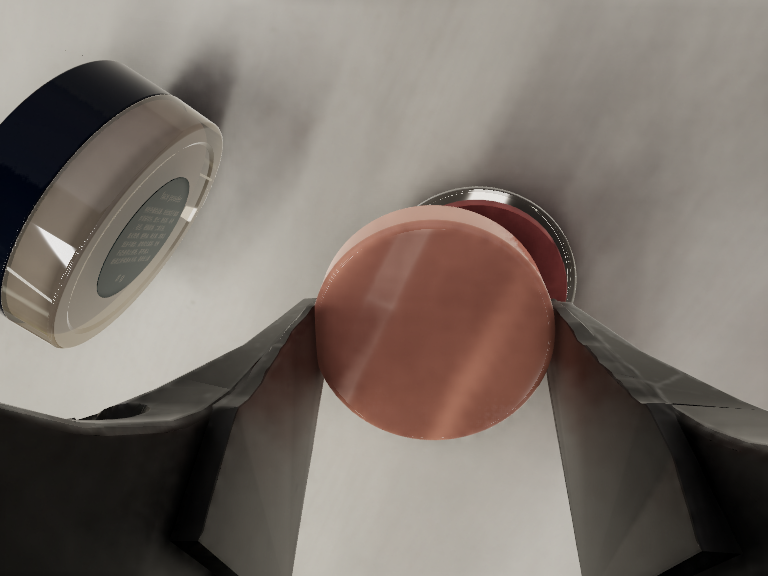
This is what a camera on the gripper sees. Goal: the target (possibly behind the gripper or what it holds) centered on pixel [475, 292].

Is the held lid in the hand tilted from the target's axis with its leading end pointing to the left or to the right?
left

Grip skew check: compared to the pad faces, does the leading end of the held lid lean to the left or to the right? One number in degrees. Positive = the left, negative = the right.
0

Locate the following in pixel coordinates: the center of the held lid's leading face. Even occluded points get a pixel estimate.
[431, 315]

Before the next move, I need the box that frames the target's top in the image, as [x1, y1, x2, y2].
[385, 204, 566, 370]

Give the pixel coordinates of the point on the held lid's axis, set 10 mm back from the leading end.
[431, 333]

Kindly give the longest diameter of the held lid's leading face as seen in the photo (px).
227 px

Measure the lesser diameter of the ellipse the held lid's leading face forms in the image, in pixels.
207 px

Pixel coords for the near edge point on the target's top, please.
[483, 204]

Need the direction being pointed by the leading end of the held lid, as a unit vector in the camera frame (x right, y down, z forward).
[0.07, -0.36, 0.93]

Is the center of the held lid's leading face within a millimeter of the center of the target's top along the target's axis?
no

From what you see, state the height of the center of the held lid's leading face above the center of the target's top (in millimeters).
17.4 mm

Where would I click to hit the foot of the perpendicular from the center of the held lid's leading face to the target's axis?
[474, 318]

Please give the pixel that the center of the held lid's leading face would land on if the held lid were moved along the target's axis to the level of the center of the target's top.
[435, 289]

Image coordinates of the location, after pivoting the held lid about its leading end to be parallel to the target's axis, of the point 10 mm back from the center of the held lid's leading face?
[428, 333]
